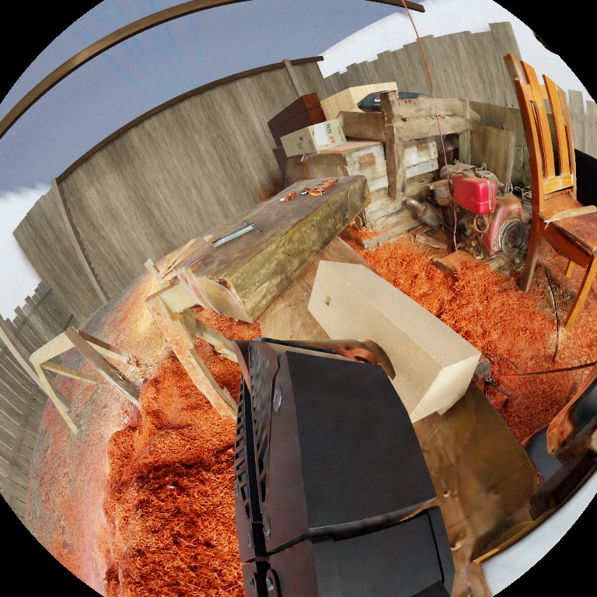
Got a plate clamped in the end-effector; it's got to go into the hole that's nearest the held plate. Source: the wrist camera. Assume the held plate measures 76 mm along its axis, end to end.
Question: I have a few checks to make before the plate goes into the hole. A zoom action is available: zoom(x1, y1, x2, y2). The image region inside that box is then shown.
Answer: zoom(200, 250, 490, 540)
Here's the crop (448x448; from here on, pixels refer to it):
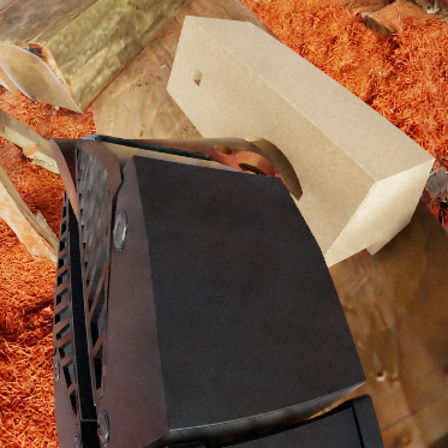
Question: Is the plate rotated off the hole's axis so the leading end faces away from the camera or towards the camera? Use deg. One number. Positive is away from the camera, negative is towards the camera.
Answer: 9
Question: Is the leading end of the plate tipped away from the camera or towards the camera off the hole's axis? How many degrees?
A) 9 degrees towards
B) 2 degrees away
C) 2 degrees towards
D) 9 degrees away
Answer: D
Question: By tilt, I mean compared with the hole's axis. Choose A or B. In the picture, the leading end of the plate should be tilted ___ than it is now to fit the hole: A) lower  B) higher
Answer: B
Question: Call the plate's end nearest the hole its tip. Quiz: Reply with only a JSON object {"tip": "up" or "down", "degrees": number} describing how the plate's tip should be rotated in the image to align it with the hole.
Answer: {"tip": "up", "degrees": 2}
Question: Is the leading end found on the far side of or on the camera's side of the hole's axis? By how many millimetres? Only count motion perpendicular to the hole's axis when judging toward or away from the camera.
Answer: Camera's side, 5.2 mm
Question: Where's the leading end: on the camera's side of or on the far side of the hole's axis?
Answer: Camera's side
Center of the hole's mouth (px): [275, 160]
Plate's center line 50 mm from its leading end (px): [148, 171]
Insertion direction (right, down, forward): [0.91, 0.01, 0.42]
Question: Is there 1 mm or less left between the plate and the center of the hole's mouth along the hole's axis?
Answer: No
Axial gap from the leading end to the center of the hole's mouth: 10.8 mm
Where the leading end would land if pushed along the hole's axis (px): [284, 157]
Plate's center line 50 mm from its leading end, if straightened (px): [137, 178]
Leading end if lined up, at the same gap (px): [254, 163]
